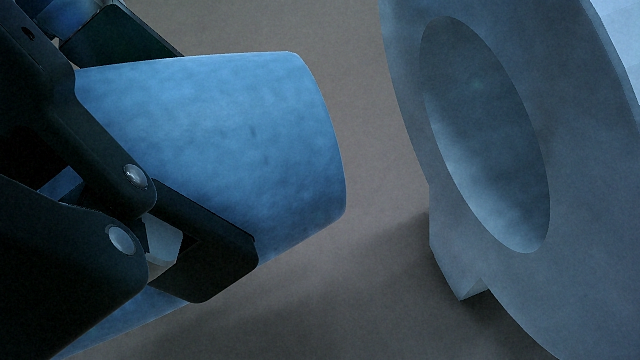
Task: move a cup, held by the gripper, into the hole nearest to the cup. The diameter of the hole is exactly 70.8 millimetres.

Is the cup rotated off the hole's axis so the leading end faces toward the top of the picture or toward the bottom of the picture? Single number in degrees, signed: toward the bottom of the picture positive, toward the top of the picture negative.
+4

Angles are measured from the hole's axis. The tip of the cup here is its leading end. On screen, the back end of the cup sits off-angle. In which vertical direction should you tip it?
Down

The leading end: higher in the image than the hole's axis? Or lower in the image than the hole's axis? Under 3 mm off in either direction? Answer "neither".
Higher

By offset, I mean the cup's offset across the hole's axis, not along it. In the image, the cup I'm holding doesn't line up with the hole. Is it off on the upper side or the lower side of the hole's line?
upper

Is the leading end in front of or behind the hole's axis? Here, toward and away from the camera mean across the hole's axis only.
Behind

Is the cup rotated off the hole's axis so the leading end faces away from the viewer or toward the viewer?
Away

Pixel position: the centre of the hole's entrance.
(474, 137)

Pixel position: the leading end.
(317, 135)

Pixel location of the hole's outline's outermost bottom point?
(518, 252)

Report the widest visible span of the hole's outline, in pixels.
253 px

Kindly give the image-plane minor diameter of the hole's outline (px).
95 px

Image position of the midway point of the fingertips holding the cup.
(211, 186)

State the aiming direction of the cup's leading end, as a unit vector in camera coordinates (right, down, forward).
[0.94, -0.30, 0.18]

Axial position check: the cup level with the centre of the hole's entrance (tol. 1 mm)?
No

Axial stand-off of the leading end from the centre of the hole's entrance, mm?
40.4 mm

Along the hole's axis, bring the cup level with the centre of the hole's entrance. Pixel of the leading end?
(436, 89)

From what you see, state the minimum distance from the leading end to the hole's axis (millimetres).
23.6 mm
